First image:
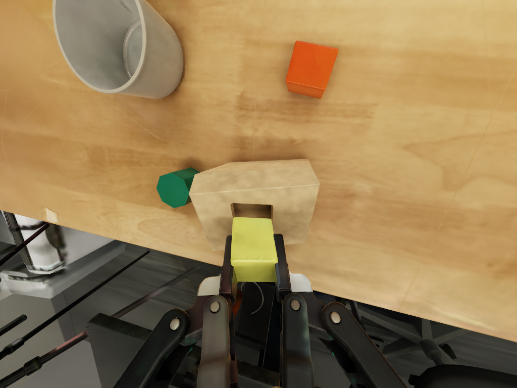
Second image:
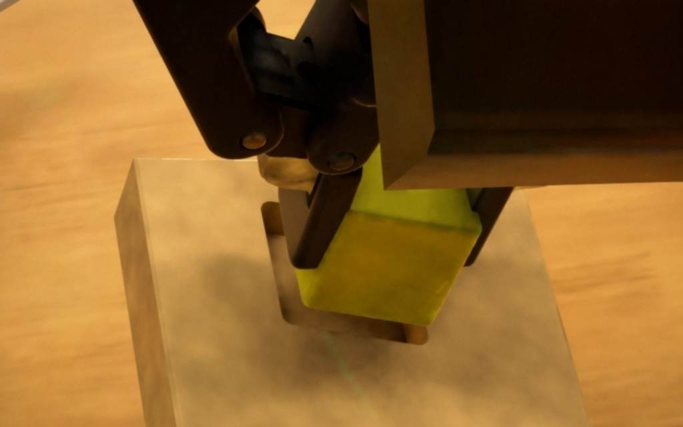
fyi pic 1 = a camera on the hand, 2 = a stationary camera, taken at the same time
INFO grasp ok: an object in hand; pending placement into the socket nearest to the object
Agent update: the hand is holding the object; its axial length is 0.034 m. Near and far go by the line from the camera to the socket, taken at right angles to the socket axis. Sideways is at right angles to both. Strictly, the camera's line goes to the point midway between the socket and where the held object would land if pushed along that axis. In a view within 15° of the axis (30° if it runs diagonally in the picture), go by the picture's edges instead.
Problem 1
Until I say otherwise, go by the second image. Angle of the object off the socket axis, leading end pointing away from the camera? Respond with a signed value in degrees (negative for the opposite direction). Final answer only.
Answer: 0

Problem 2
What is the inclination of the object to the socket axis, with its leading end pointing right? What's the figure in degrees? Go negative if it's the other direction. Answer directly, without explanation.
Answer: +1

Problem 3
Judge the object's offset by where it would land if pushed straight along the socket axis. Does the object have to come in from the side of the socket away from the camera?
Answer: No
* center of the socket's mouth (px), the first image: (253,217)
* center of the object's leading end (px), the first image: (253,229)
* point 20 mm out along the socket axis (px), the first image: (254,239)
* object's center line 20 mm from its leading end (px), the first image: (254,252)
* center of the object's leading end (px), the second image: (355,262)
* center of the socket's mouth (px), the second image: (344,272)
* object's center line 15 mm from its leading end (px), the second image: (375,221)
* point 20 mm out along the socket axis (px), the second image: (370,218)
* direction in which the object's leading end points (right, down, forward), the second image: [-0.26, 0.59, 0.77]
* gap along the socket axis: 9 mm
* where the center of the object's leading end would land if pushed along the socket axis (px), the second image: (344,285)
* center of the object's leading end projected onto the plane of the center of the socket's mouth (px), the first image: (252,220)

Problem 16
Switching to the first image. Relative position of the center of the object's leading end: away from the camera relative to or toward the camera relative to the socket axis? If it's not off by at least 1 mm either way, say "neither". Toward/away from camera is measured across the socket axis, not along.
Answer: away
